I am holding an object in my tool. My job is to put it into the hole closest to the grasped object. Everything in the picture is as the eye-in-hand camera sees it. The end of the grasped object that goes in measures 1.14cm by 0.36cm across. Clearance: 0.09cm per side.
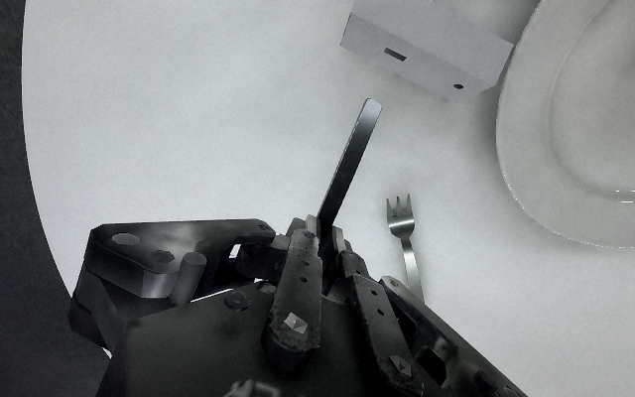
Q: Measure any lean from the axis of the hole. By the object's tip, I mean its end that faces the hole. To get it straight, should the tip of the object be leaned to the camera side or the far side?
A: Lean it 3.4° to the camera side.
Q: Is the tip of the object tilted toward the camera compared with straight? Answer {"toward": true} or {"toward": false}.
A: {"toward": false}
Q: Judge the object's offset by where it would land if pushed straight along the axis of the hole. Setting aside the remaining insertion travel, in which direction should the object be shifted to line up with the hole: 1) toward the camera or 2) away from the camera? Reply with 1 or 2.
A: 1
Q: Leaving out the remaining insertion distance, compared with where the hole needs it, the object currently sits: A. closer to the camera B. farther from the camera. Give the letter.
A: B
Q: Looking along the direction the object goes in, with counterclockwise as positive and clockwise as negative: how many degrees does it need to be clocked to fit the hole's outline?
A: 10.8°
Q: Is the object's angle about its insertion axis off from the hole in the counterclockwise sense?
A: No.
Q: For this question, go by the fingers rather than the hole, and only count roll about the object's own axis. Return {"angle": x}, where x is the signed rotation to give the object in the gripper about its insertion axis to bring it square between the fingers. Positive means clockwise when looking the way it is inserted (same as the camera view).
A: {"angle": -11.0}
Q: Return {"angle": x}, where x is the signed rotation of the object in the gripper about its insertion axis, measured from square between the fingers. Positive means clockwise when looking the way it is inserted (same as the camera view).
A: {"angle": 11.0}
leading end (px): (374, 102)
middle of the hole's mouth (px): (394, 54)
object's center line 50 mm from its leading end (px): (341, 179)
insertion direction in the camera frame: [0.39, -0.92, -0.05]
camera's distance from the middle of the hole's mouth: 17.8 cm
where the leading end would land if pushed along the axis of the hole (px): (393, 58)
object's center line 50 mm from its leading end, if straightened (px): (340, 179)
